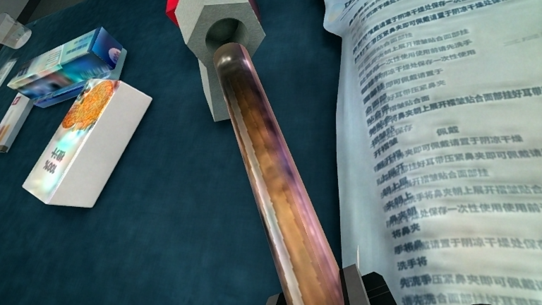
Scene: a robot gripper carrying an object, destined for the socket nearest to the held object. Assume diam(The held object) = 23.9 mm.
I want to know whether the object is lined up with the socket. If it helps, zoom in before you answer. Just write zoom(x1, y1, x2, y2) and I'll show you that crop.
zoom(150, 0, 320, 170)
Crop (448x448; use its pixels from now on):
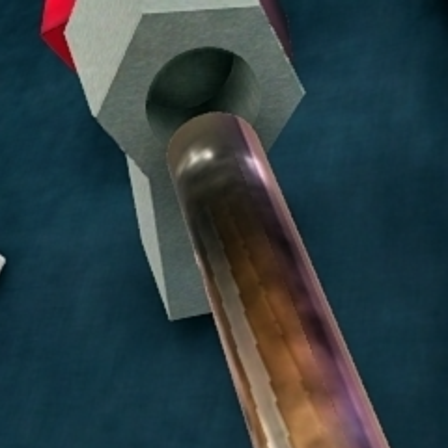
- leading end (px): (212, 151)
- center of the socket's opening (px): (204, 105)
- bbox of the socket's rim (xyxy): [145, 46, 260, 157]
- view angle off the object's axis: 38°
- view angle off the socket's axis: 35°
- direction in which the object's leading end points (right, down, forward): [-0.30, -0.81, 0.51]
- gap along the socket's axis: 2 mm
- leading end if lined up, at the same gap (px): (207, 110)
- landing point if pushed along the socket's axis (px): (210, 146)
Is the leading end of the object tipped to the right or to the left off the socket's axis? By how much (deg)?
right, 4°
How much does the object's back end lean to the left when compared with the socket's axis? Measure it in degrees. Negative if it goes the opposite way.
4
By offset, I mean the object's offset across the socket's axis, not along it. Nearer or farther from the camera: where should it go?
nearer
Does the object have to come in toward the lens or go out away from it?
in
